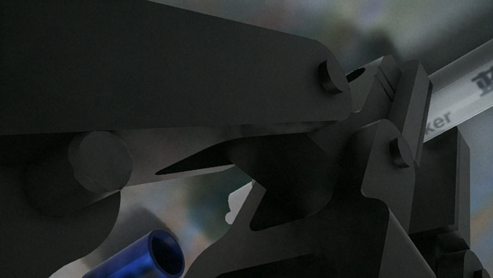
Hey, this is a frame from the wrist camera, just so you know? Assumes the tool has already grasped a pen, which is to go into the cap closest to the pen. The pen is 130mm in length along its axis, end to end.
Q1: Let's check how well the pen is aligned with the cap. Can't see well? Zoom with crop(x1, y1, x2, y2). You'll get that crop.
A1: crop(120, 158, 240, 278)
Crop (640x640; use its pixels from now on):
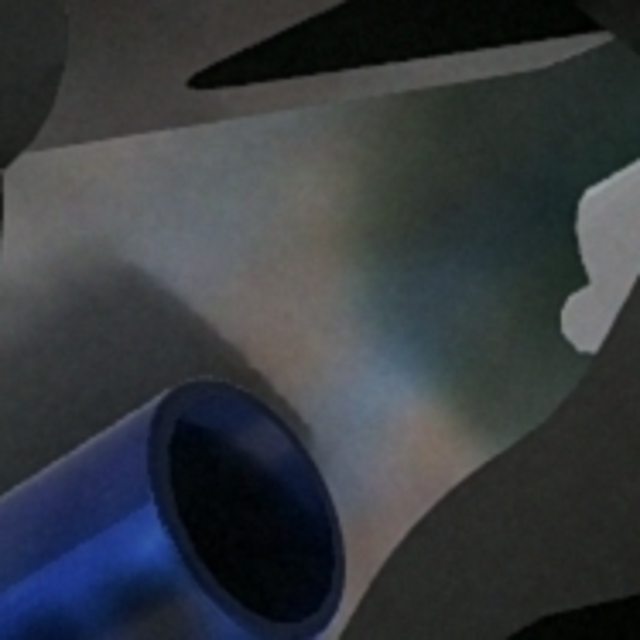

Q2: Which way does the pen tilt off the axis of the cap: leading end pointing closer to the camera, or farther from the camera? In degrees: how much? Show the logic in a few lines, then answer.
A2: If it were straight, the pen would be seen about 64° from end-on
It's seen about 64° from end-on
Its back end leans 64 - 64 = 0°
Answer: 0 degrees
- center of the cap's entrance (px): (254, 507)
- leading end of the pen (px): (568, 335)
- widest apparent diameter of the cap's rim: 245 px
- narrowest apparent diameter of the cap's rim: 139 px
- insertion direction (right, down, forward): [-0.80, 0.51, 0.31]
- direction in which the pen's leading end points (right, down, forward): [-0.81, 0.50, 0.31]

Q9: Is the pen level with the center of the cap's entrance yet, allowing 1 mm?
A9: no
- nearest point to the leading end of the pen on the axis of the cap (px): (559, 330)
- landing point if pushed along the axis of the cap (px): (263, 511)
